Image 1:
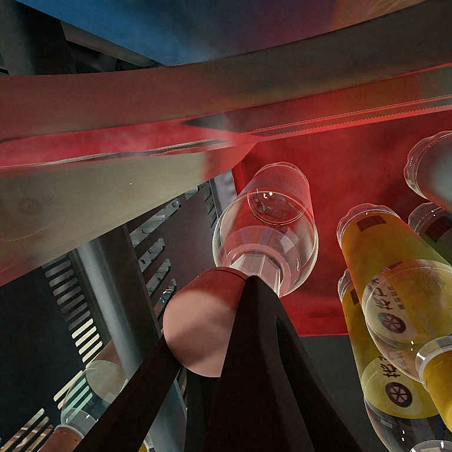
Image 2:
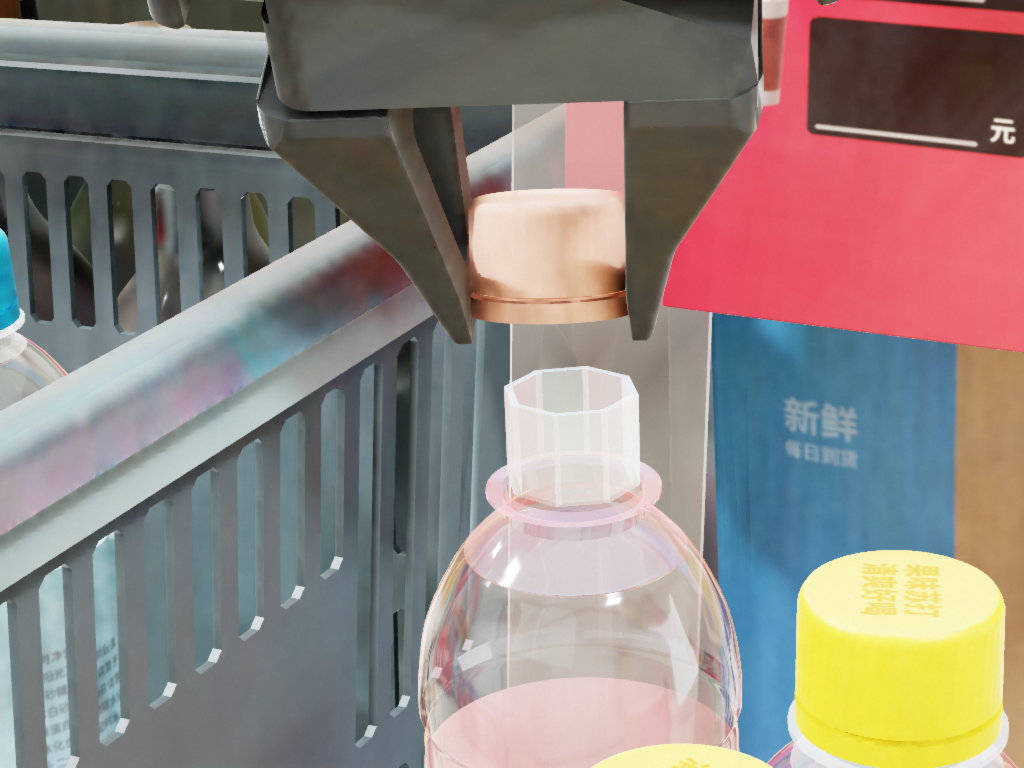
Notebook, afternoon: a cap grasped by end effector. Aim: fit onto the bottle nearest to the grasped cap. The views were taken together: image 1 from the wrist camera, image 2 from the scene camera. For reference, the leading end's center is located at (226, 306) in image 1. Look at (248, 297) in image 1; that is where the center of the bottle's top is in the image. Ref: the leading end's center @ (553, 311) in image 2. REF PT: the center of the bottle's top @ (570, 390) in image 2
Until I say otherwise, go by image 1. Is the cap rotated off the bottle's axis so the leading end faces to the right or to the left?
Right
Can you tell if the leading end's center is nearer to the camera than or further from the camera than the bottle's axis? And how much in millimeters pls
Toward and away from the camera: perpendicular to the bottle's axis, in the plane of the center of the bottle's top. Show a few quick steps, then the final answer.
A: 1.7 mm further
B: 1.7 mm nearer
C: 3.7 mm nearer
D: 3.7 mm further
Image 1: leading end at (226, 306), bottle at (248, 297)
Image 2: leading end at (553, 311), bottle at (570, 390)
Let g be the gap along the axis, d the offset away from image 1's camera, and s the offset to the right in image 1
s ≈ -7.1 mm
In image 1 it looks 5.3 mm out along the axis: 0.56 g + 0.83 d + 0.04 s = 5.3
In image 2 it looks 14.1 mm out along the axis: 0.93 g - 0.21 d - 0.3 s = 14.1
Solving: g = 12.5 mm, d = -1.7 mm
Answer: B
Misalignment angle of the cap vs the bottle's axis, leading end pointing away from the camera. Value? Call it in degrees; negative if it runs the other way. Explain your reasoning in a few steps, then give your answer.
Leading end at (226, 306)
20 mm back along its center line: (203, 334)
If it were straight, that would be at (210, 345)
The difference has a component of 6.0 px nearer to the camera
At about 2.61 px/mm, that's 6.0 / 2.61 = 2.3 mm
Its rear end leans asin(2.3 / 20) = 7° that way, so its leading end points further from the camera
Answer: +7
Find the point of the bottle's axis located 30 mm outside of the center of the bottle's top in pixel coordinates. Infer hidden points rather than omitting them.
(233, 351)
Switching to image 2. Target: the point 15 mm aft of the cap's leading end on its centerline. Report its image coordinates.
(550, 227)
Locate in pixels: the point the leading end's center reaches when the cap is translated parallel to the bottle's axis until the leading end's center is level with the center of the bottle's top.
(555, 377)
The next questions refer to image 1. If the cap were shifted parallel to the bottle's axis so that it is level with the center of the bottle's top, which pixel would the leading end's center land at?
(233, 288)
